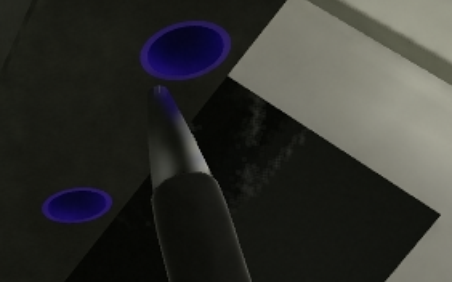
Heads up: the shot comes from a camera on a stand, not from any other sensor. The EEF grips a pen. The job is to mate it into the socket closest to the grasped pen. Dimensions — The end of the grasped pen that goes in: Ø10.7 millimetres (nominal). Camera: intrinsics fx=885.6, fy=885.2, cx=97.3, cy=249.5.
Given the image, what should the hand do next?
Swing the pen's tail end 3.9 deg left and 4.3 deg to the far side, pivoting on its leading end. Shift the pen 5.6 mm right. Then slide it straight in.
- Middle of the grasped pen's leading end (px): (157, 93)
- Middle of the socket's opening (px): (185, 51)
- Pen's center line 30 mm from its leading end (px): (202, 255)
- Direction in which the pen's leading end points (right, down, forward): [-0.17, -0.84, 0.51]
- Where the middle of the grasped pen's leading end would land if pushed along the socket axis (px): (151, 59)
